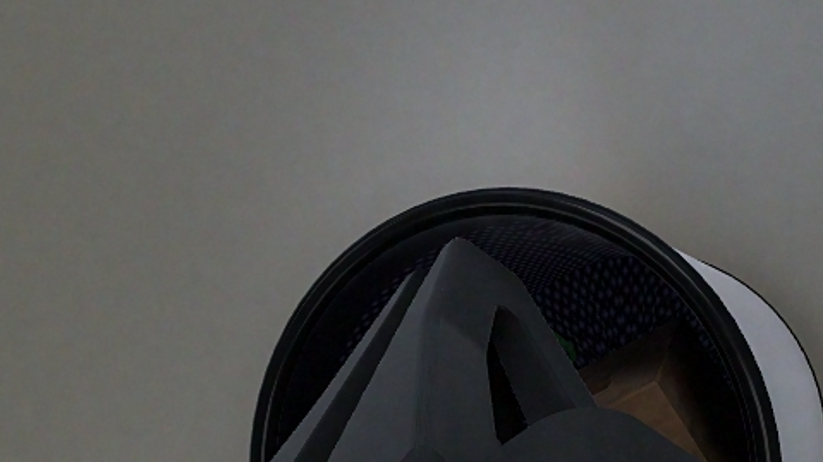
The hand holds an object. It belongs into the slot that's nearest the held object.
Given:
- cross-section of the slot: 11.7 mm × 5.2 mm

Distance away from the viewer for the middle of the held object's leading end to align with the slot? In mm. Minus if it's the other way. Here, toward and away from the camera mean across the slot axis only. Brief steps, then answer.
Leading end at [569, 366], slot at [584, 395]
Gap along the axis ≈ 6.5 mm
Pushed straight in, it lands at [589, 398]
Its miss has a component of 5.6 px toward the viewer
Scale that way ≈ 1.41 px/mm
Offset = 5.6 / 1.41 = 4.0 mm
=> 4.0

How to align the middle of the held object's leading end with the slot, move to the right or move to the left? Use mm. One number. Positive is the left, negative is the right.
0.5

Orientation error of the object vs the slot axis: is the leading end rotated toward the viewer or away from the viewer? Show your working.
If it were straight, the object would be seen about 78° from end-on
It's seen about 61° from end-on
Its tail end leans 78 - 61 = 17° toward the viewer, so its leading end points away from the viewer
=> Away

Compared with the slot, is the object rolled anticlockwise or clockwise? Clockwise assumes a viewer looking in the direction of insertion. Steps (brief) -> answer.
Across its leading end, its midline runs from [556, 372] to [581, 359]
Matched to the slot, that would run from [556, 375] to [581, 357]
So it's rolled about 11° clockwise
=> Clockwise

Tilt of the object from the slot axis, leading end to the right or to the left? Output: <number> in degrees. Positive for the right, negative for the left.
16

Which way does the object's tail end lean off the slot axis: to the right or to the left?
Left

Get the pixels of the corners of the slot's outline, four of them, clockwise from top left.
[560, 403], [615, 374], [609, 387], [553, 416]

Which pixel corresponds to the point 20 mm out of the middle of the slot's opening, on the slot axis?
[522, 298]

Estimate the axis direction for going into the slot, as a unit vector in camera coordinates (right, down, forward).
[0.54, 0.84, 0.03]

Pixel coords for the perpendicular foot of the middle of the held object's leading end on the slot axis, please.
[564, 363]
